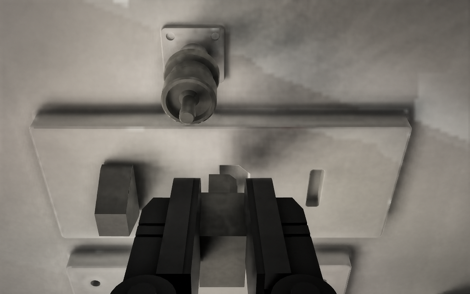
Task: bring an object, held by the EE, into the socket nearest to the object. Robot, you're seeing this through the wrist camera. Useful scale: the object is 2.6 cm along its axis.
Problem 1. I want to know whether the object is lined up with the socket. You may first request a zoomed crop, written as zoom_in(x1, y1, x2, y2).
zoom_in(130, 74, 350, 294)
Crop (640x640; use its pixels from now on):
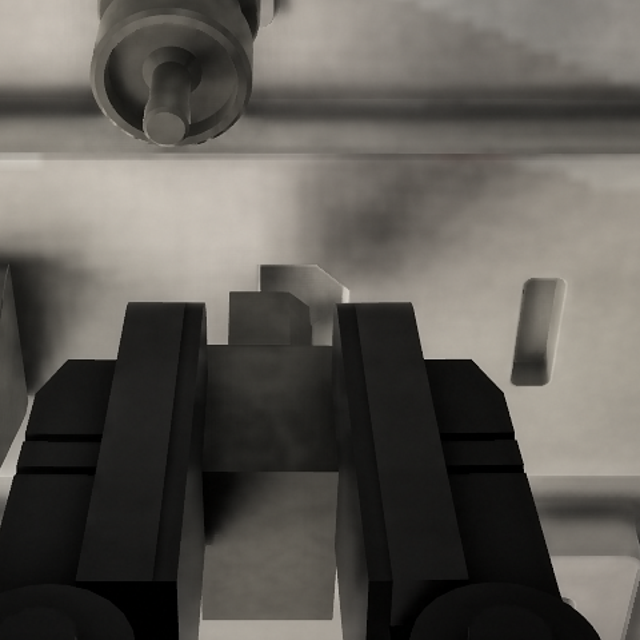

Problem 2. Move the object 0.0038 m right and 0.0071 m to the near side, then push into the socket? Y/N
No. That move goes the wrong way. Move the object 0.0038 m right and 0.0071 m to the far side. Then guide it straight in.
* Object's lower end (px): (268, 351)
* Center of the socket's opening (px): (302, 328)
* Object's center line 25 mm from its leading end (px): (269, 542)
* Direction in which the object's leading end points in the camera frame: [-0.02, -0.62, 0.79]
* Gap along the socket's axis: 0.0113 m
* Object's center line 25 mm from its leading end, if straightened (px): (266, 540)
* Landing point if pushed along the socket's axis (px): (269, 281)
